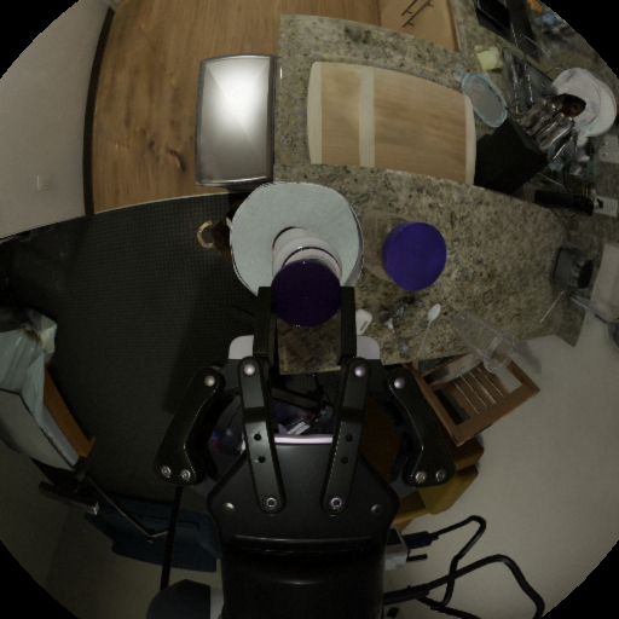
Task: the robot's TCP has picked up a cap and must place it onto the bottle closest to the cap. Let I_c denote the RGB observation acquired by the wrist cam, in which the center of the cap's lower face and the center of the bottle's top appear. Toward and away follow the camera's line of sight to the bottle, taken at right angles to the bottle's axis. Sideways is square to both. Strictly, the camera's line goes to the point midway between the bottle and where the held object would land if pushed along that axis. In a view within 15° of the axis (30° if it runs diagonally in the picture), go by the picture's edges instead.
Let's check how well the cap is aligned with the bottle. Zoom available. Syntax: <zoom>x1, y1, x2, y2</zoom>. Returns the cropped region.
<zoom>220, 220, 370, 370</zoom>
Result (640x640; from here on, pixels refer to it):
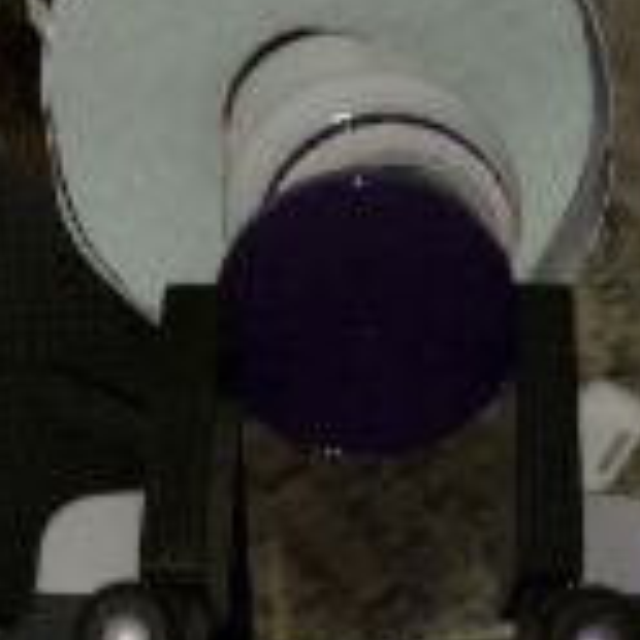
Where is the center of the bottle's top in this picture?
(395, 261)
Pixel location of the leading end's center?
(365, 311)
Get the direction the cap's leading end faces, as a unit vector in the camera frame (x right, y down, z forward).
[-0.01, -0.46, 0.89]
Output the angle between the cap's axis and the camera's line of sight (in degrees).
24 degrees
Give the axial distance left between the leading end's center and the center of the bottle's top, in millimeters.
20 mm
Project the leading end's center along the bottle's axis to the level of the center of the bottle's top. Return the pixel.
(348, 263)
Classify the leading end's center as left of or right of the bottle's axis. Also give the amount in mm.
left, 6 mm
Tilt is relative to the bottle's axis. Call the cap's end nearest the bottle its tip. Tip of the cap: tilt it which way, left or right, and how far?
8° to the left
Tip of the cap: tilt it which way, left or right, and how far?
8° to the left
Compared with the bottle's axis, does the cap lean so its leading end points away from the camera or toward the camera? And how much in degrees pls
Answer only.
toward, 1 degree
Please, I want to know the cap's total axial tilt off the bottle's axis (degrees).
9 degrees
